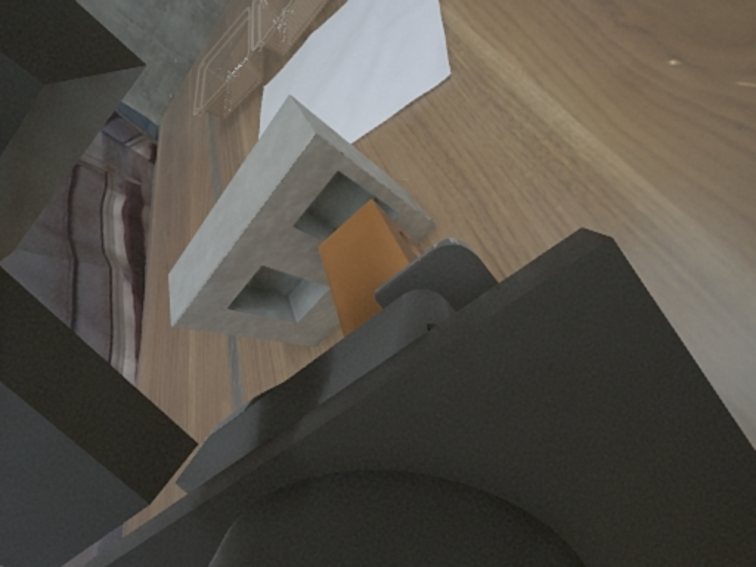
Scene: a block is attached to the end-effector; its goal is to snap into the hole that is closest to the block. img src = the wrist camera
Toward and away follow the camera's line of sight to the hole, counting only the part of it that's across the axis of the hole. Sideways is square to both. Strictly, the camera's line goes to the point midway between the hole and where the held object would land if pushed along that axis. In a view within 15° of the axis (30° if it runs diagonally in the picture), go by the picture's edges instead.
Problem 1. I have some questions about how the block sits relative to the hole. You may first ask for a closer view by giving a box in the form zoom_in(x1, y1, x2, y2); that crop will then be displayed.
zoom_in(240, 60, 490, 310)
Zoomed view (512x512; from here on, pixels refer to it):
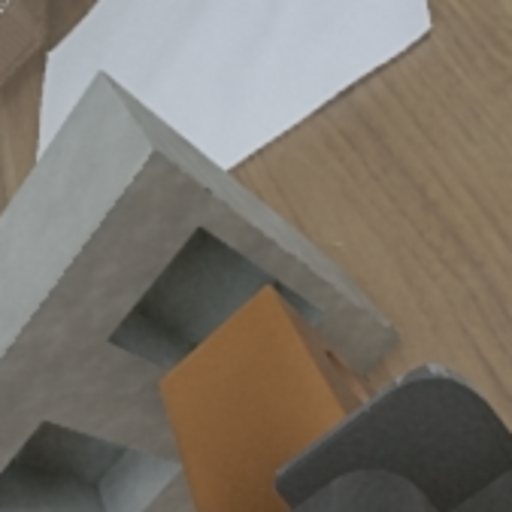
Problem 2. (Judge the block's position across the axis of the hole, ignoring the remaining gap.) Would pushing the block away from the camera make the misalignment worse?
Yes
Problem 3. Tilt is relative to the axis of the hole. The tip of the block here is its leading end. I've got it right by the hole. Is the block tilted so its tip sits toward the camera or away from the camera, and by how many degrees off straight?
Tip away from the camera, 8°
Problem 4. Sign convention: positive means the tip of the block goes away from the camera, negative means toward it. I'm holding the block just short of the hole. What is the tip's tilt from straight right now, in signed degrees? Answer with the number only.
8
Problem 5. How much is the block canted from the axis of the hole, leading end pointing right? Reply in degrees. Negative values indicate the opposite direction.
+4
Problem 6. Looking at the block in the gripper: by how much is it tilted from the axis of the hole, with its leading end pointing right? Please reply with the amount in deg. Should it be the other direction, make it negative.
+4
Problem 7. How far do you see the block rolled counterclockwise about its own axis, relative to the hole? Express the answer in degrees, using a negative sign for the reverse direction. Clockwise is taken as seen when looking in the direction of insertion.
-7
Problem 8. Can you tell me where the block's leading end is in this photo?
(273, 385)
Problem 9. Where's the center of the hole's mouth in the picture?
(223, 326)
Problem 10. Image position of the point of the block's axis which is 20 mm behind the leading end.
(296, 431)
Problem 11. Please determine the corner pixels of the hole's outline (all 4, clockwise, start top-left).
(199, 224), (326, 314), (242, 404), (105, 341)
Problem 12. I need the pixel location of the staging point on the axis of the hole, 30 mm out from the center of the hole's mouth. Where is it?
(264, 395)
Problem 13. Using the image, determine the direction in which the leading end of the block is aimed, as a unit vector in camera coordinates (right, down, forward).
[-0.30, -0.66, 0.69]
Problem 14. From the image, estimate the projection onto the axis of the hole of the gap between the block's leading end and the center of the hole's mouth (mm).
20.4 mm
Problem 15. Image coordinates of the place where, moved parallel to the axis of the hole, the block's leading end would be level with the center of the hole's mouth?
(246, 341)
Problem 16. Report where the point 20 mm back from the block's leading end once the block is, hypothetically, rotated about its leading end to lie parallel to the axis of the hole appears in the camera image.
(304, 435)
